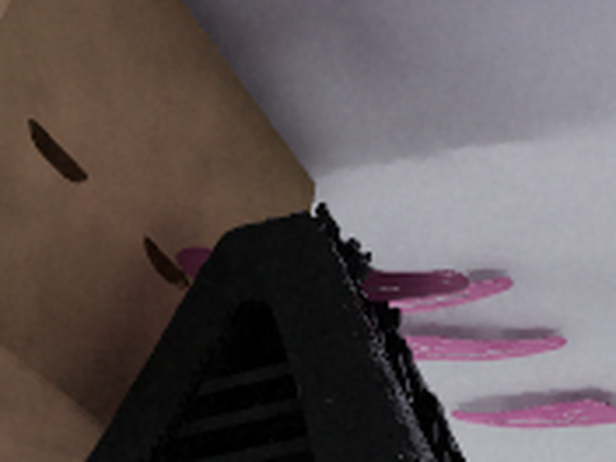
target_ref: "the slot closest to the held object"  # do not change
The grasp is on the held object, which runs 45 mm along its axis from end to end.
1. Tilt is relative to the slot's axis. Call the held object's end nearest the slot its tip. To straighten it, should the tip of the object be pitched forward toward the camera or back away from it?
The tip should be pitched forward toward the camera.

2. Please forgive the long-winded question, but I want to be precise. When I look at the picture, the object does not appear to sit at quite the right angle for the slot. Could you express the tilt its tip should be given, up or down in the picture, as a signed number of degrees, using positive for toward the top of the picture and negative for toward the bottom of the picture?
-7°

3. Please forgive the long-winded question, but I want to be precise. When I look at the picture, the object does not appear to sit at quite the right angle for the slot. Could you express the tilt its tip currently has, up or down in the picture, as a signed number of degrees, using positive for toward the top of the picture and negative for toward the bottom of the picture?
+7°

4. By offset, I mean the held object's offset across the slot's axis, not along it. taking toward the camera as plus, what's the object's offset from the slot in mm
+1.9 mm

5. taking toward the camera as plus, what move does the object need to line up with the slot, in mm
-1.9 mm

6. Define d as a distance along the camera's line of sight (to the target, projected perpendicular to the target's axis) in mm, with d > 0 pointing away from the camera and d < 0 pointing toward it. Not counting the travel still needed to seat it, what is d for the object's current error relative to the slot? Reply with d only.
-1.9
